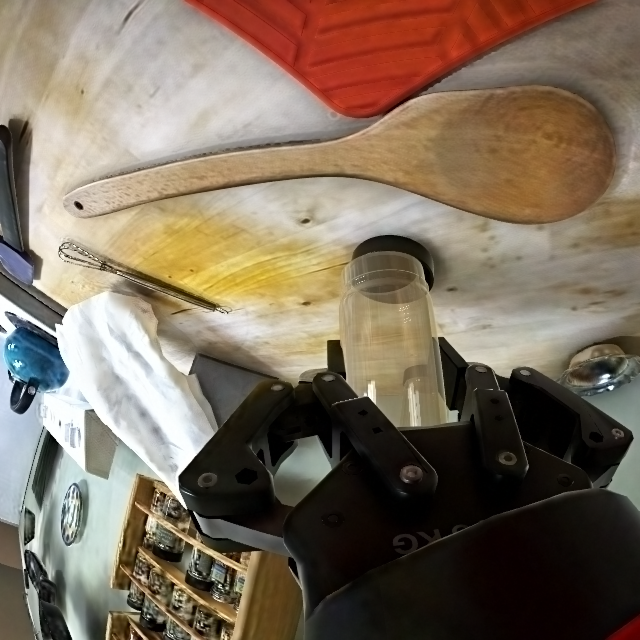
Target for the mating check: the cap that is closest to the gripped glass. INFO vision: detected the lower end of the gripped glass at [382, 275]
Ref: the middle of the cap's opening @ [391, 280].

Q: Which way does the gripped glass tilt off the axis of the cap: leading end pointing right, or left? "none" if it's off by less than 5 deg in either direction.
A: Left
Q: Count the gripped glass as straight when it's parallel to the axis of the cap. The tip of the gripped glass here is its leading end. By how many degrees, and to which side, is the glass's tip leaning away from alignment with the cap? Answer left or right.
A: 11 degrees, left
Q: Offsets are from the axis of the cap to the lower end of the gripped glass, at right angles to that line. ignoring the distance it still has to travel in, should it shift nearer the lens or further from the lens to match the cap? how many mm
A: further from the lens, 11.0 mm
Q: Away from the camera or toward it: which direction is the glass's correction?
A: Away from the camera.
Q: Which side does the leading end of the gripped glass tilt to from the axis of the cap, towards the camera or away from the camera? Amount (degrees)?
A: Towards, 7 deg
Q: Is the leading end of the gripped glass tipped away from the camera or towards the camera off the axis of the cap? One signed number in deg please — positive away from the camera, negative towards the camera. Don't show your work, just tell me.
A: -7
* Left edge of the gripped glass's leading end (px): [340, 278]
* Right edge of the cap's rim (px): [431, 284]
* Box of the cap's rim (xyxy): [350, 252, 431, 302]
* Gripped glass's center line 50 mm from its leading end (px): [391, 365]
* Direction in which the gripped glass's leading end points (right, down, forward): [-0.01, -0.91, 0.41]
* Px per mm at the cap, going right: 1.7
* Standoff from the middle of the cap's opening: 6.1 mm
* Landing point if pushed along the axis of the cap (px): [383, 266]
